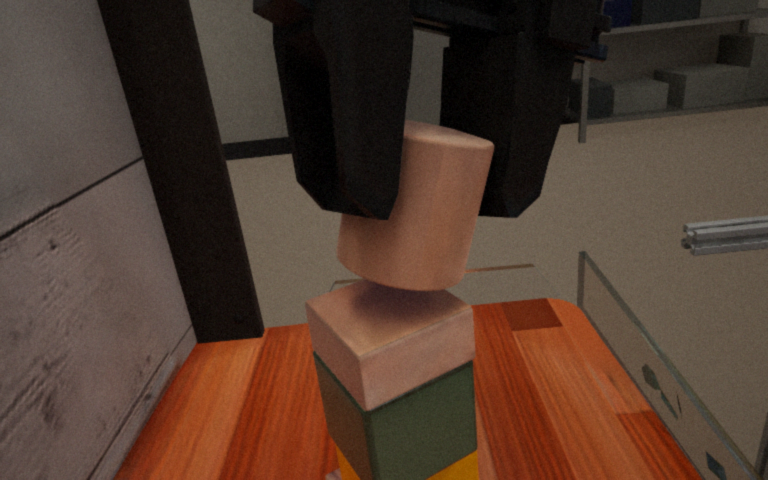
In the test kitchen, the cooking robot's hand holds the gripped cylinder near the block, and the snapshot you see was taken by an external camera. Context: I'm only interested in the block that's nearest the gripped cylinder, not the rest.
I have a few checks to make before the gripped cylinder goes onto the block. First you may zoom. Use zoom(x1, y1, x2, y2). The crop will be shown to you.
zoom(300, 0, 660, 360)
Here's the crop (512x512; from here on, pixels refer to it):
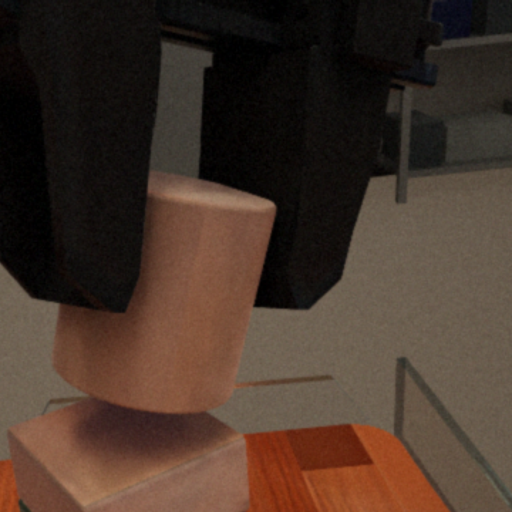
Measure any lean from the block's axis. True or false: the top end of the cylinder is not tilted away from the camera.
False
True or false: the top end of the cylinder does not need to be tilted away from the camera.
True
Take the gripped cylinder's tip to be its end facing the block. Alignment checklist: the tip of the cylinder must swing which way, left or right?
right
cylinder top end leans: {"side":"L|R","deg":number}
{"side":"R","deg":16}
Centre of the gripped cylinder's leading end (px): (141, 374)
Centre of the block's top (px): (120, 430)
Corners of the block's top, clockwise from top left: (3, 425), (149, 373), (249, 435), (81, 507)
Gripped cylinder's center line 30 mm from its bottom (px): (178, 185)
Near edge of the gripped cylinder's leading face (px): (149, 413)
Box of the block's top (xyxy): [3, 373, 249, 507]
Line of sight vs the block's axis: 60 deg
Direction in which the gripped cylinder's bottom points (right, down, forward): [-0.17, 0.93, 0.33]
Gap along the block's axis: 0.0100 m
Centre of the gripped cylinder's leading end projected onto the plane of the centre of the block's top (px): (147, 428)
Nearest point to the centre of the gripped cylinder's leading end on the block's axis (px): (114, 376)
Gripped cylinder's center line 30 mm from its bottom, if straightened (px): (122, 186)
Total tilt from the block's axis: 16 deg
